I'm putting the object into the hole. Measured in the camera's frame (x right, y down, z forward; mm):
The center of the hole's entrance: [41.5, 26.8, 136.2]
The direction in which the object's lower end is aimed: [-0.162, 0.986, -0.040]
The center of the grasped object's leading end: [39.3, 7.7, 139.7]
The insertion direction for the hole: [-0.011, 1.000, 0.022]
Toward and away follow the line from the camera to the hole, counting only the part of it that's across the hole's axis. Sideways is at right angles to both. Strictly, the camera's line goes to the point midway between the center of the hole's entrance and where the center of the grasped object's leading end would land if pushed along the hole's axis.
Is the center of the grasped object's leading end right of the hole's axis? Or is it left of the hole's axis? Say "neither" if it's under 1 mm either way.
left

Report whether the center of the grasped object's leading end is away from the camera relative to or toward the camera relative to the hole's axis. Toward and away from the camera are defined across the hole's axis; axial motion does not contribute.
away

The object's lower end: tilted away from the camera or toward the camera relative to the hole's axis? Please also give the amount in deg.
6° toward

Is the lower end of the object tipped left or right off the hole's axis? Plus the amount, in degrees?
7° left
